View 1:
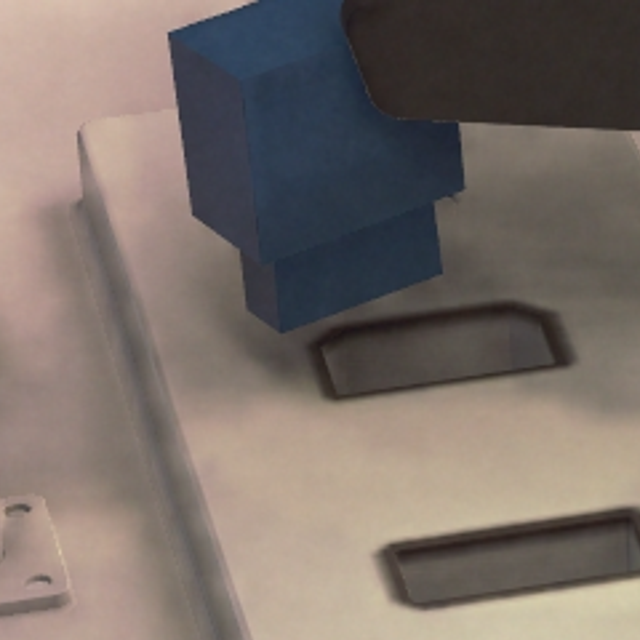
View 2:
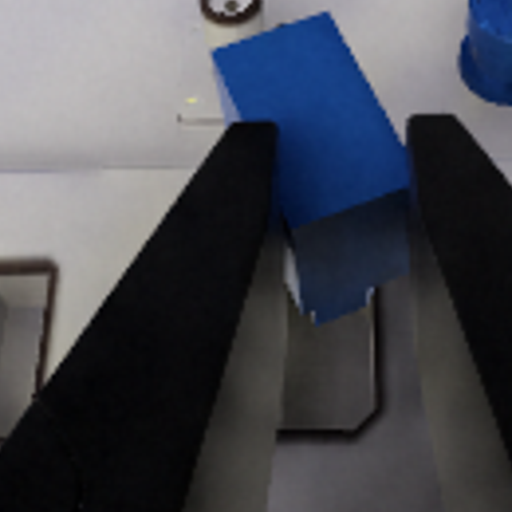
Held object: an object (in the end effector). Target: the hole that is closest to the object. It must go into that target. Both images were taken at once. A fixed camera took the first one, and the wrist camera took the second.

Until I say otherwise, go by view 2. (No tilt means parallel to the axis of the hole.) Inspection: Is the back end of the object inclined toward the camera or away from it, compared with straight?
The back end is inclined 2° away from the camera.
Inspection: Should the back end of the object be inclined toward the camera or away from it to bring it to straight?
The back end should be inclined 2° toward the camera.
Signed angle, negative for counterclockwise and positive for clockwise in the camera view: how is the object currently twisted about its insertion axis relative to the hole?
-22°
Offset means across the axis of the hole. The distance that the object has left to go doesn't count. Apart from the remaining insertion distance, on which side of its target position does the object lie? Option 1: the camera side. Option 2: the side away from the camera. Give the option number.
2
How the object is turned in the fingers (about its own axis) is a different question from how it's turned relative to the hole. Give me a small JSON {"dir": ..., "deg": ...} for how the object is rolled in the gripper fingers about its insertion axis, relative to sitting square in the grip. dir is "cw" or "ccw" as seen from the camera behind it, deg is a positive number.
{"dir": "ccw", "deg": 21}
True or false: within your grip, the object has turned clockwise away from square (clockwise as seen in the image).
False
